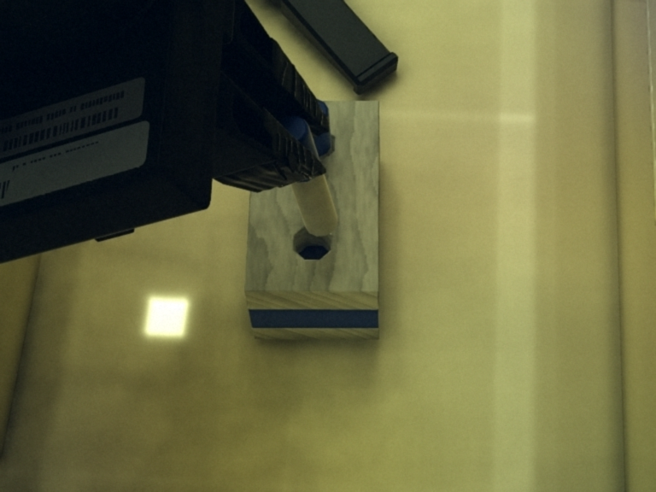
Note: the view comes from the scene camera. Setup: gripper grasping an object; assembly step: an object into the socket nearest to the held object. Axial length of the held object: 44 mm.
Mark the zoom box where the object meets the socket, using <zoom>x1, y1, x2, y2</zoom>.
<zoom>260, 160, 390, 290</zoom>
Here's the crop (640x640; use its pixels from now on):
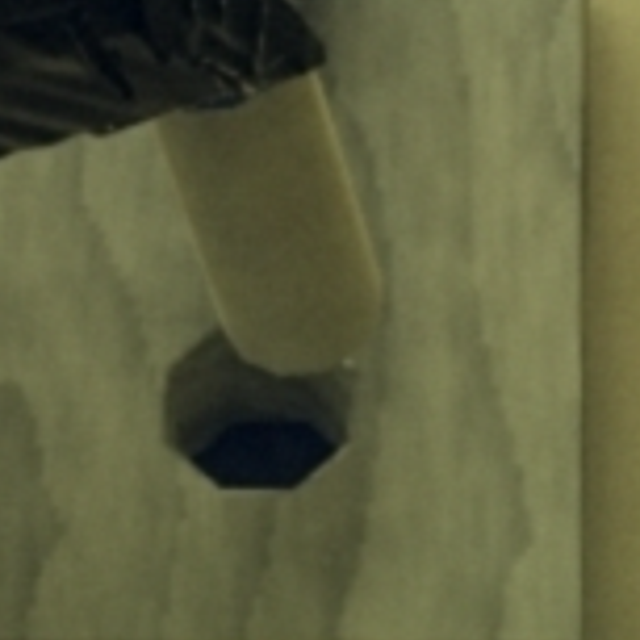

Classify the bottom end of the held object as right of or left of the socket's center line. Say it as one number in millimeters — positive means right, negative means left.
2.9

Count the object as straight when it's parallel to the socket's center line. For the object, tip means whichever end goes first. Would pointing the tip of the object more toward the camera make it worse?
Yes

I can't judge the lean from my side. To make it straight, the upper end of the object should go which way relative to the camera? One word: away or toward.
toward

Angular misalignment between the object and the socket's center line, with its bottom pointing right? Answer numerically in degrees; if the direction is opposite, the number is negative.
7

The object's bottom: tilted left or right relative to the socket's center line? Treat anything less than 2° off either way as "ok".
Right

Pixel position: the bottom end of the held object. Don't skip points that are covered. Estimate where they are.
(303, 308)

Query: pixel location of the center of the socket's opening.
(259, 405)

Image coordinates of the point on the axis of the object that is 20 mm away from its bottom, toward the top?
(237, 111)

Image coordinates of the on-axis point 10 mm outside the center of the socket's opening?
(250, 316)

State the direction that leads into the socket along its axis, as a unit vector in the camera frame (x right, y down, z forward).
[0.04, 0.48, 0.88]

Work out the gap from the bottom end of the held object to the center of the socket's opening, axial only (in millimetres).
10.6 mm

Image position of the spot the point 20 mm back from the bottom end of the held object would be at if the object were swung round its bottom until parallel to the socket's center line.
(286, 117)

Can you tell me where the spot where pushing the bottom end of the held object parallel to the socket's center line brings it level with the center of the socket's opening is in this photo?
(311, 402)
